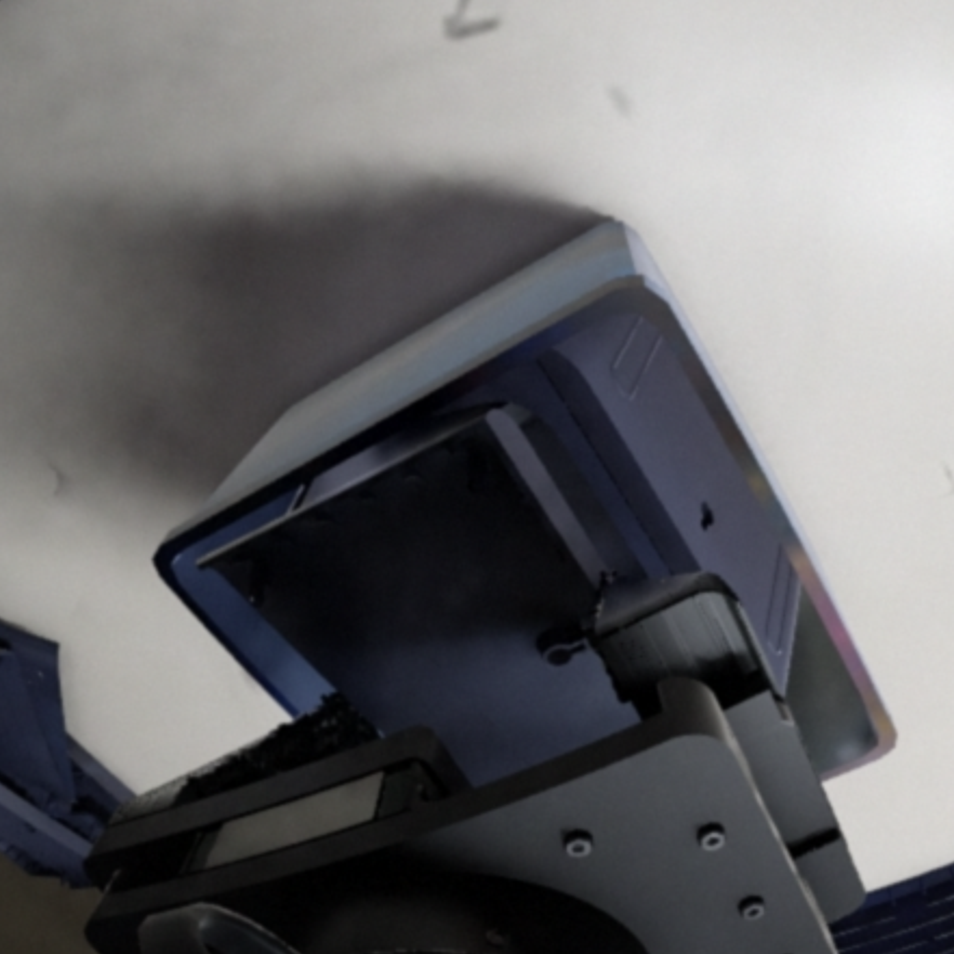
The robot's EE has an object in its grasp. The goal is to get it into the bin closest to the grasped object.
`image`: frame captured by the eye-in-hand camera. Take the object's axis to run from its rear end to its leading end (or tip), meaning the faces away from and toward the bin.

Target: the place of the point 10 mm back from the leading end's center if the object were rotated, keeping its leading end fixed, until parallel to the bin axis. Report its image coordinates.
[486, 691]
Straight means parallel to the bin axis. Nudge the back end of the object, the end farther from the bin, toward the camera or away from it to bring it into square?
Toward the camera
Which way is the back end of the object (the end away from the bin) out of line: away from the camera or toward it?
Away from the camera
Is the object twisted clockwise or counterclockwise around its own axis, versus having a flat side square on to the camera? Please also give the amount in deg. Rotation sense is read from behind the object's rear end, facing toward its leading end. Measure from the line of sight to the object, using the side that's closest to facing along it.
counterclockwise, 22°
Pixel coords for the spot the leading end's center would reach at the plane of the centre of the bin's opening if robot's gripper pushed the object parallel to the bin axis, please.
[498, 622]
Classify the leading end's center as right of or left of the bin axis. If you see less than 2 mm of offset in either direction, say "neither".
left
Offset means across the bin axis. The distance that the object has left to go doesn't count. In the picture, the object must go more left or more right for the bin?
More right
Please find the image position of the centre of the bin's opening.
[542, 675]
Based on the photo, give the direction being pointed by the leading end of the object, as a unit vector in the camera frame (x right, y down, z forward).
[-0.11, -0.47, 0.87]
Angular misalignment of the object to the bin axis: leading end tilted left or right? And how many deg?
left, 13°
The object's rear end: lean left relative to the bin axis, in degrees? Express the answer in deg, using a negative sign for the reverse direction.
-13
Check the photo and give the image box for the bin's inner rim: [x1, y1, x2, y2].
[161, 296, 887, 875]
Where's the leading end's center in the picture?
[491, 662]
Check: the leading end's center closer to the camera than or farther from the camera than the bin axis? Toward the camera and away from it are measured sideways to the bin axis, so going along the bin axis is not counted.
closer
